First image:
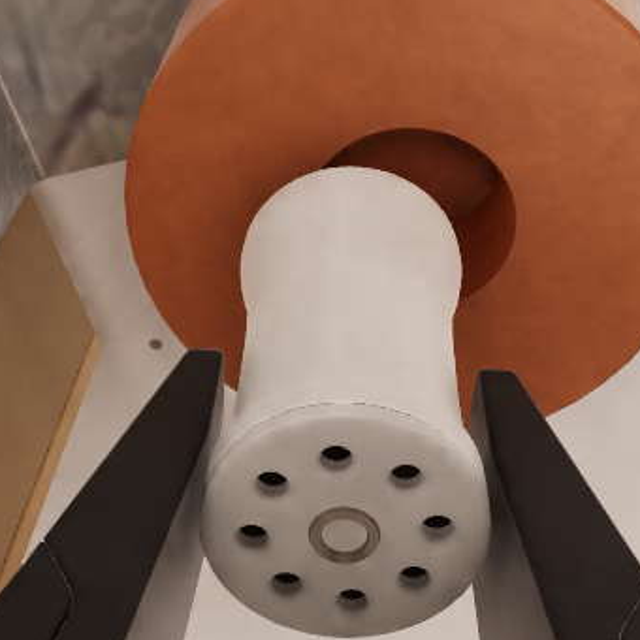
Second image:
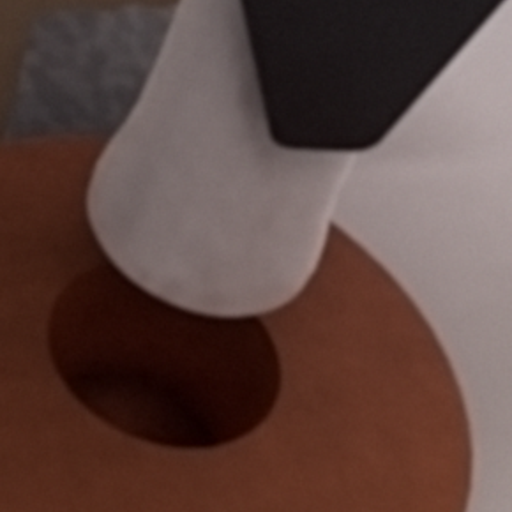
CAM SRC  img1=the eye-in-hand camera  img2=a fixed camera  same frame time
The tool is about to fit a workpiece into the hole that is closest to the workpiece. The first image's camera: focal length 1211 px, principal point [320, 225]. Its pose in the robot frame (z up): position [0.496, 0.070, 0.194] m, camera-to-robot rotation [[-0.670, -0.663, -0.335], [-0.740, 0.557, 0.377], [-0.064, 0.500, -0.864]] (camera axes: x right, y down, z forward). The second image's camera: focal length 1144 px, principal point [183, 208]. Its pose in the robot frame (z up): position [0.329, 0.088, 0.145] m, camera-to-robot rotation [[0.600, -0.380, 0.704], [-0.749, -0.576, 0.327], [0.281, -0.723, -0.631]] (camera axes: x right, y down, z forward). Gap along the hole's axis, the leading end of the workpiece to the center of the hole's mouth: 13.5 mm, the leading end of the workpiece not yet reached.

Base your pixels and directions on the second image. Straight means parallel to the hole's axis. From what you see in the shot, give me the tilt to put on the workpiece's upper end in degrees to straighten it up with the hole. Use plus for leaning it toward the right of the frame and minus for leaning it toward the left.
-2.4°

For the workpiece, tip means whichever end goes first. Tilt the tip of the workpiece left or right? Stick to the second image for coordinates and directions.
Right

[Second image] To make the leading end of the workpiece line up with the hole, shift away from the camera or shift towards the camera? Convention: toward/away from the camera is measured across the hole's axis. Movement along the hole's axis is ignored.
towards

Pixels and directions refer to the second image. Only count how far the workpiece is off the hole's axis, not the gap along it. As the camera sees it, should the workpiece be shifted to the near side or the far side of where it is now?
the near side

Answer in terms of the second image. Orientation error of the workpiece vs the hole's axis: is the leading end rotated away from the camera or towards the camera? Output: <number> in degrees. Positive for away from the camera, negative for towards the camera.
0.7
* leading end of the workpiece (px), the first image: [351, 259]
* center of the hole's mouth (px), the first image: [409, 223]
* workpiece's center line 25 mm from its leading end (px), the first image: [348, 361]
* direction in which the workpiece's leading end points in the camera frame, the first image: [0.03, -0.47, 0.88]
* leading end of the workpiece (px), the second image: [198, 231]
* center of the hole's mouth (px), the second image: [166, 347]
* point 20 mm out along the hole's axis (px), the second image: [211, 239]
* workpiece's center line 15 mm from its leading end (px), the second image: [238, 146]
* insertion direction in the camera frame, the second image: [-0.28, 0.72, 0.63]
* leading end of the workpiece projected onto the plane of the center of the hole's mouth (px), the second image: [169, 301]
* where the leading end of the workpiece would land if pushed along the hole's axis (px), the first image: [354, 212]

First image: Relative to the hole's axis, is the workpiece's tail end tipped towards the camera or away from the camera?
towards
